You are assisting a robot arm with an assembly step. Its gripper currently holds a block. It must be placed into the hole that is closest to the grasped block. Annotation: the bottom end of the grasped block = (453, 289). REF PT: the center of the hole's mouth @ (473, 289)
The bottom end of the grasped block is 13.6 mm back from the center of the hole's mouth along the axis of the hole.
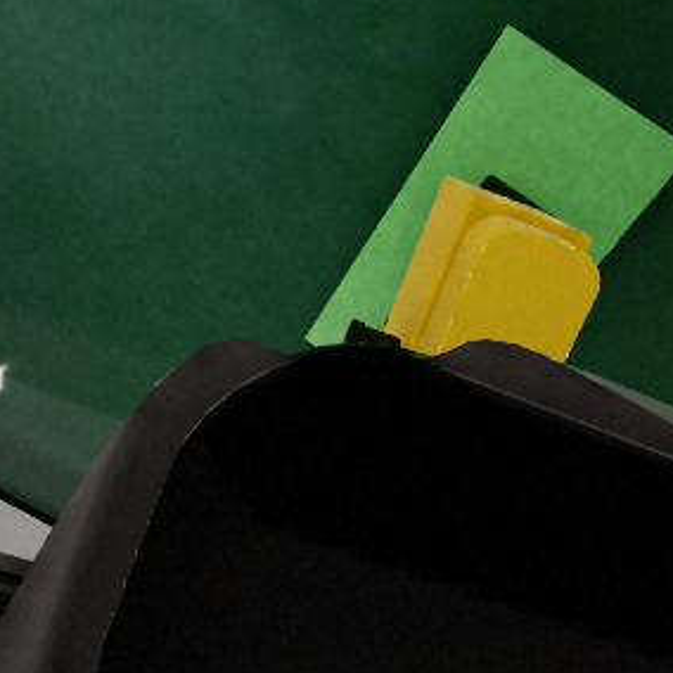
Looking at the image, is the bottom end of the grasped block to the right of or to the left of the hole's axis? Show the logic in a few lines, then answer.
Leading end at (453, 289), hole at (473, 289)
Gap along the axis ≈ 13.6 mm
Pushed straight in, it lands at (456, 277)
Its miss has a component of 19.1 px left
Scale that way ≈ 3.05 px/mm
Offset = 19.1 / 3.05 = 6.3 mm
=> left
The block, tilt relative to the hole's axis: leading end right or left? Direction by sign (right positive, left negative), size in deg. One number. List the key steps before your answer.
Leading end at (453, 289)
30 mm back along its center line: (473, 325)
If it were straight, that would be at (445, 326)
The difference has a component of 27.8 px right
At about 3.97 px/mm, that's 27.8 / 3.97 = 7.0 mm
Its tail end leans asin(7.0 / 30) = 13° that way, so its leading end points left
=> -13
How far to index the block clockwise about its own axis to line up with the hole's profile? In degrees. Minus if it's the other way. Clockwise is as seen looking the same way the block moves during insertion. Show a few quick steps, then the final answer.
Across its leading end, its midline runs from (416, 378) to (494, 193)
Matched to the hole, that would run from (397, 370) to (513, 203)
So it's rolled about 12° counterclockwise
=> 12
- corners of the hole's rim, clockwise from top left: (489, 172), (585, 237), (460, 392), (375, 334)
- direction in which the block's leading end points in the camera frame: [-0.06, -0.26, 0.96]
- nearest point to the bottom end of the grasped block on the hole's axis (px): (472, 302)
